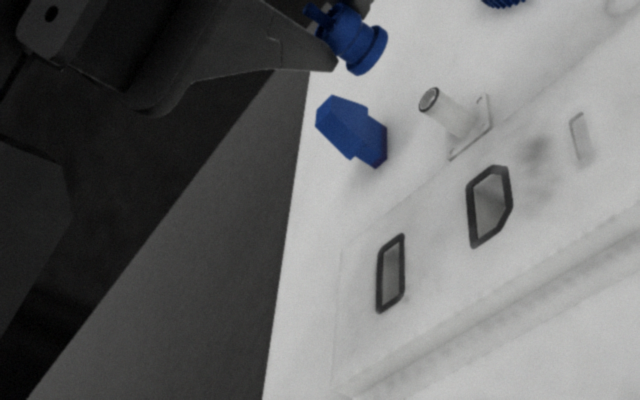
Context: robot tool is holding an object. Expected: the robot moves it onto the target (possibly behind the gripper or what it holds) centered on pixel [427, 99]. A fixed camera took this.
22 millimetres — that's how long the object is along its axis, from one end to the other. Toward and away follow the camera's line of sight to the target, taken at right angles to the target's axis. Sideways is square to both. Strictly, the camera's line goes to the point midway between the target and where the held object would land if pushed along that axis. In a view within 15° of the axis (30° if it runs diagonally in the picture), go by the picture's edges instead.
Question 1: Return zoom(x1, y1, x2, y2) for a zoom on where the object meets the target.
zoom(230, 0, 510, 280)
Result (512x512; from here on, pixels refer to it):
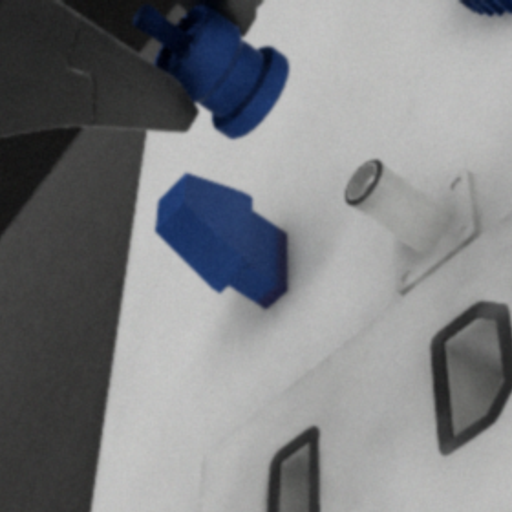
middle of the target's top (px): [361, 181]
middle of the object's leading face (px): [258, 98]
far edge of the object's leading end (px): [245, 89]
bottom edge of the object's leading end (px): [230, 139]
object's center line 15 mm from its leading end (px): [179, 41]
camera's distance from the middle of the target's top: 22.2 cm
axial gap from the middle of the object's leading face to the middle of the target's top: 25 mm
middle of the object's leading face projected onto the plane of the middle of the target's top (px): [383, 186]
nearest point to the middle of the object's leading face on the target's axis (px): [240, 96]
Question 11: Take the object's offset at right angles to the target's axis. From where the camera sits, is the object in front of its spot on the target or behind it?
in front
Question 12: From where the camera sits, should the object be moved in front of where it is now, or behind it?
behind
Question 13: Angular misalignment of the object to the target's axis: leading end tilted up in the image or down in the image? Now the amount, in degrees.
0°
